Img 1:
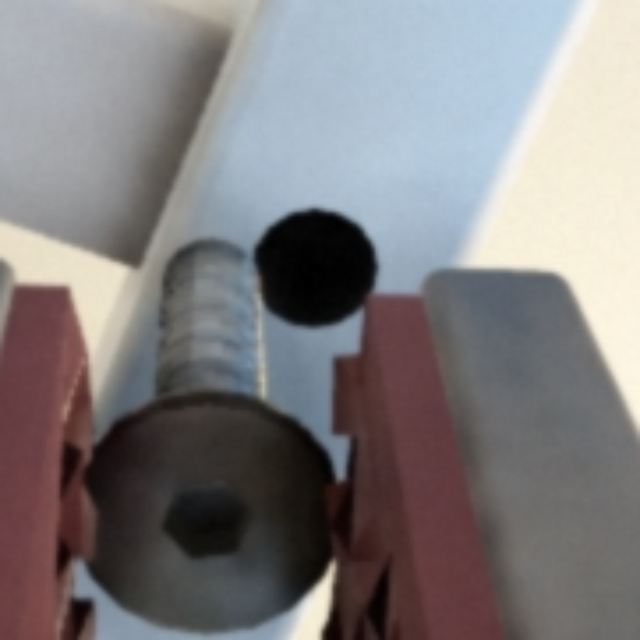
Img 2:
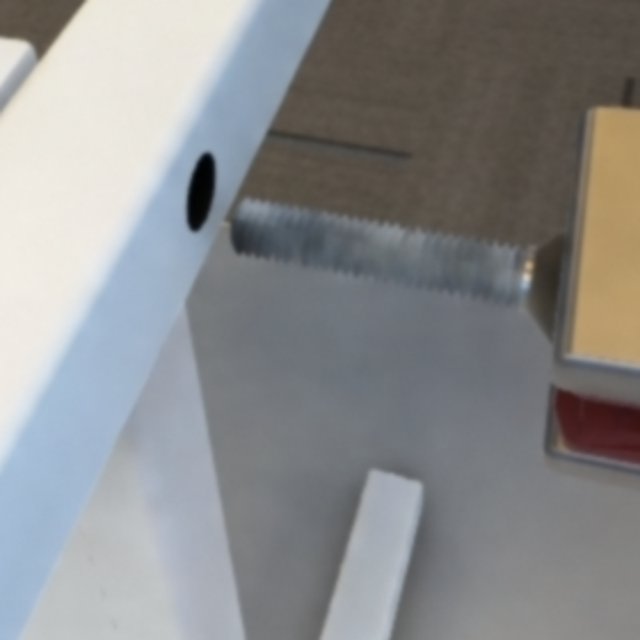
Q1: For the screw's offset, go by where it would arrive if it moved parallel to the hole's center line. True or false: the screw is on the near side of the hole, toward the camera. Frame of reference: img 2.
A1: False
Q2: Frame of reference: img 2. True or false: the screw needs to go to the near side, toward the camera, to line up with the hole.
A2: True
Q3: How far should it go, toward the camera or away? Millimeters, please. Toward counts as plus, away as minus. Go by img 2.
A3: +5 mm
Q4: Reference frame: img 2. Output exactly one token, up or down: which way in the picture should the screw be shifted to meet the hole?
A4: up
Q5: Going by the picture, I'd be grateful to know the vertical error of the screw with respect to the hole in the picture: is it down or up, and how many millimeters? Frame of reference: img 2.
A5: Down, 2 mm
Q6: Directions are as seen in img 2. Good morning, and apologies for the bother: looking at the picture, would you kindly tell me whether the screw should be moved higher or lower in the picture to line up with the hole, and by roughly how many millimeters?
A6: Higher, by 2 mm
